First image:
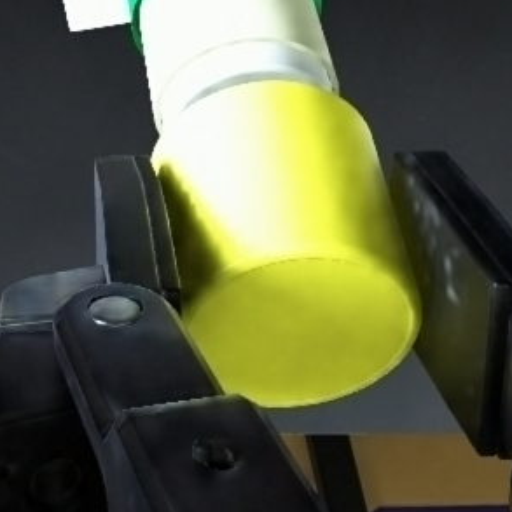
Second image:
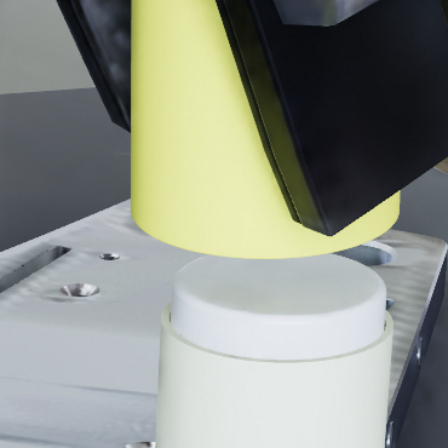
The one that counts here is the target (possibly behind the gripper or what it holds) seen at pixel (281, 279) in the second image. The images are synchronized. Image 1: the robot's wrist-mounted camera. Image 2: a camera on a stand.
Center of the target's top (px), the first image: [252, 130]
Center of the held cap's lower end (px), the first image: [261, 164]
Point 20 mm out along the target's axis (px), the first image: [277, 240]
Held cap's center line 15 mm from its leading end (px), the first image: [278, 247]
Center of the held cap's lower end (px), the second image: [266, 208]
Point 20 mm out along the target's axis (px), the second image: [290, 114]
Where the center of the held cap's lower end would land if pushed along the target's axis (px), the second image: [262, 285]
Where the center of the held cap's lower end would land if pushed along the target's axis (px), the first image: [250, 116]

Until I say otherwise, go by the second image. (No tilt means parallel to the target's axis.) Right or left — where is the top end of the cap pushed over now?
It is pushed over to the left.

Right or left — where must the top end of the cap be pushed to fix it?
It must be pushed to the right.

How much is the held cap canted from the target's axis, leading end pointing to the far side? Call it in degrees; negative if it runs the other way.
3

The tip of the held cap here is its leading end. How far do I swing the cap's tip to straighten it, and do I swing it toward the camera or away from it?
3°, toward the camera

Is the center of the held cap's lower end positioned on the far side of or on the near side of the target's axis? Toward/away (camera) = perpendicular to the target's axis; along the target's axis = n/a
Near side

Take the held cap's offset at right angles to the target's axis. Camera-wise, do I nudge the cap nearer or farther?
farther
